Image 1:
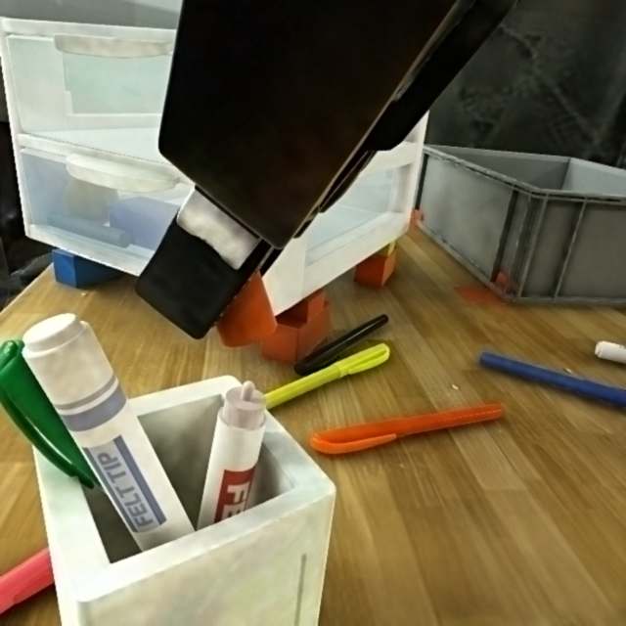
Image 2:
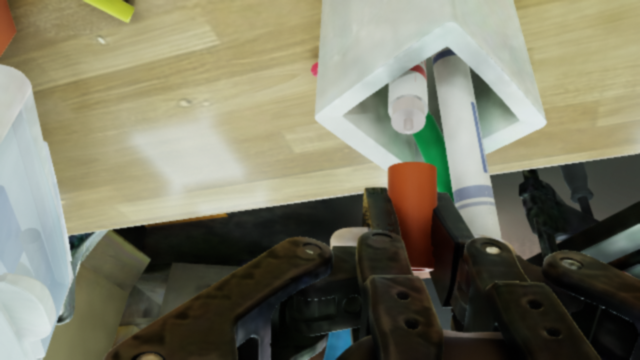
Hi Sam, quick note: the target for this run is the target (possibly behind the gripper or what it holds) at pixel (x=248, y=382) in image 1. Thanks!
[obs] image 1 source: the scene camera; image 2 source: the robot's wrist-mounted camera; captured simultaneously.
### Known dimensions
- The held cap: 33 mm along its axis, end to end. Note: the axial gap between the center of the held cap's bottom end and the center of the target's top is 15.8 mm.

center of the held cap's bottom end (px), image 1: (249, 333)
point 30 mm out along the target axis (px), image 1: (252, 285)
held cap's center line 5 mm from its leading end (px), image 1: (243, 317)
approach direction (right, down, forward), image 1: [-0.09, 0.91, 0.41]
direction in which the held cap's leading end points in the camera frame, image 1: [0.27, 0.90, 0.34]
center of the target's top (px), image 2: (408, 131)
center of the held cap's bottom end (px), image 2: (411, 168)
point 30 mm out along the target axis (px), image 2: (413, 204)
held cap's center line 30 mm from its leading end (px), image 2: (412, 260)
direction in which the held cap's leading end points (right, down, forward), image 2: [0.04, -0.97, 0.26]
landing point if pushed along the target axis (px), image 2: (409, 132)
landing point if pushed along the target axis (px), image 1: (247, 382)
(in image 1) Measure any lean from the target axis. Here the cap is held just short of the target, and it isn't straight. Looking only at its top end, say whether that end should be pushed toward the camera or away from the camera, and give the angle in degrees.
Toward the camera, 6°
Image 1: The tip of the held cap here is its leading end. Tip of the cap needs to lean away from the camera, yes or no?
Yes
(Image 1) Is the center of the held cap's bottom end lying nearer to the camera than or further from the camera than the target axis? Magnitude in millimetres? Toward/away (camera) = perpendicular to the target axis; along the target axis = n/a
nearer, 0.2 mm
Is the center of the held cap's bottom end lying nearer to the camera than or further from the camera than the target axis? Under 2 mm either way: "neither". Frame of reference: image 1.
neither
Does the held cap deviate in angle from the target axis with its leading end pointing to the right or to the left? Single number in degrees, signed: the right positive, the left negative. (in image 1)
20
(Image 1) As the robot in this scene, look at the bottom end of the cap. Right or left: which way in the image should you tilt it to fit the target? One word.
left
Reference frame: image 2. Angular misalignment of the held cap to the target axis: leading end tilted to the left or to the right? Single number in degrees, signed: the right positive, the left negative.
3
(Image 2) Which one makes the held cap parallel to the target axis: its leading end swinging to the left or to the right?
left
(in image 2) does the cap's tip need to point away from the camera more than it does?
yes
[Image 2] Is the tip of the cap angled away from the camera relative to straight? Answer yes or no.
no
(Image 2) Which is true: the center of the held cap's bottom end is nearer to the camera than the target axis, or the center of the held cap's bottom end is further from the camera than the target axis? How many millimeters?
further, 0.3 mm
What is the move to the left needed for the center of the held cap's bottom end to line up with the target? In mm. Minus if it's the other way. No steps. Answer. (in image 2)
0.3
